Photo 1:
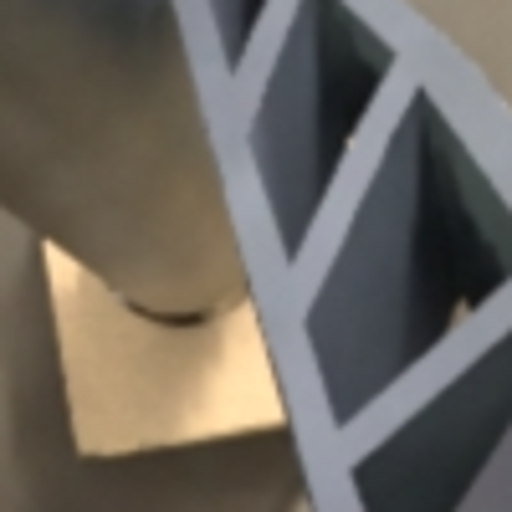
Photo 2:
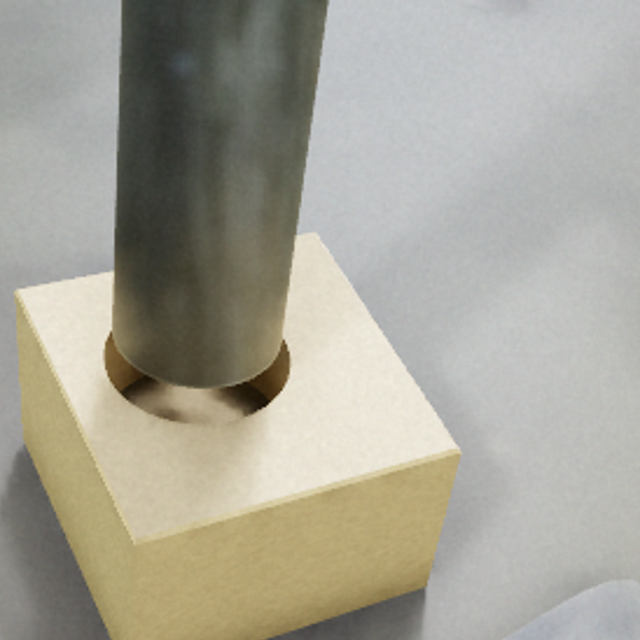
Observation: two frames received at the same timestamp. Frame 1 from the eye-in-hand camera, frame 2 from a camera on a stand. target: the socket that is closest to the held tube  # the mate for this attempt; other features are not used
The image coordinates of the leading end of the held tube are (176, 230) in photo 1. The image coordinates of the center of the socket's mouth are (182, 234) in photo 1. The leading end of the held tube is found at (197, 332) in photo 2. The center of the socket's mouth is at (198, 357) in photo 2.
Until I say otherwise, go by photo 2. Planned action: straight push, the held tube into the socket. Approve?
Yes. It's lined up and straight, so guide it straight in.
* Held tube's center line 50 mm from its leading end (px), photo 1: (126, 169)
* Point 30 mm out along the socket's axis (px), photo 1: (151, 208)
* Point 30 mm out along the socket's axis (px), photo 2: (209, 180)
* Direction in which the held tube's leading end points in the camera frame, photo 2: [-0.21, 0.70, 0.68]
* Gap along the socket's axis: 4.6 mm
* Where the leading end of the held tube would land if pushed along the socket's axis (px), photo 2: (196, 357)
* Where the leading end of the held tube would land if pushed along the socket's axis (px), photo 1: (180, 234)
